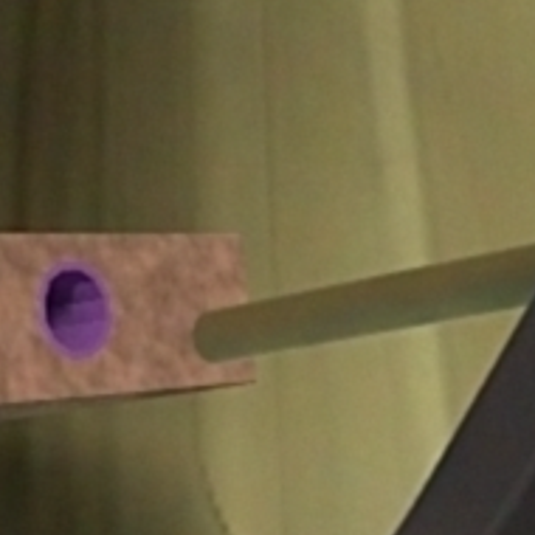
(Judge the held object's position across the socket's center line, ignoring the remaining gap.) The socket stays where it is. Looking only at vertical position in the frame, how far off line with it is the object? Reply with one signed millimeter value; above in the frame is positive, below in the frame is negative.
-4.2 mm

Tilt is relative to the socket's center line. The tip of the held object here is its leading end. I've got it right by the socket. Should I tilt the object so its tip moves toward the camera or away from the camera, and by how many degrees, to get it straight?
Tip toward the camera, 7°

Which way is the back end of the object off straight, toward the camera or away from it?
Toward the camera, by 7°.

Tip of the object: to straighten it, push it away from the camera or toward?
Toward
